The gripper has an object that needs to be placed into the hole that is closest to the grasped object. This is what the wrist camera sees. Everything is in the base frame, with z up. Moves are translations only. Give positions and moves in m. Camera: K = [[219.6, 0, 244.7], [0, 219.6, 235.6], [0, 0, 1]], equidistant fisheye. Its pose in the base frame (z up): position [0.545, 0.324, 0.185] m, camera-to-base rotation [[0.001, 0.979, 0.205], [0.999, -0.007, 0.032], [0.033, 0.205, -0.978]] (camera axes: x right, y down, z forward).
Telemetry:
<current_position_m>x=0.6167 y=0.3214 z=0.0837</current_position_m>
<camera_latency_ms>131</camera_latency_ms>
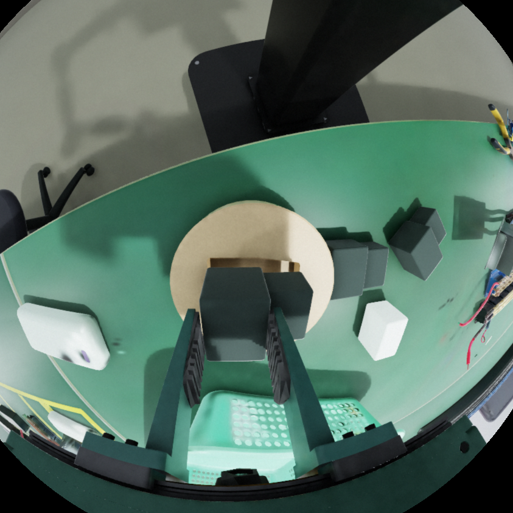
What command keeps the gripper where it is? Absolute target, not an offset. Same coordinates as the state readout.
x=0.6167 y=0.3214 z=0.0837
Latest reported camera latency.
131 ms
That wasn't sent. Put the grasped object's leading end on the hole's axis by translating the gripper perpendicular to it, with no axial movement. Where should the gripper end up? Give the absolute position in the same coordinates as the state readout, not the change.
x=0.6168 y=0.3218 z=0.0837
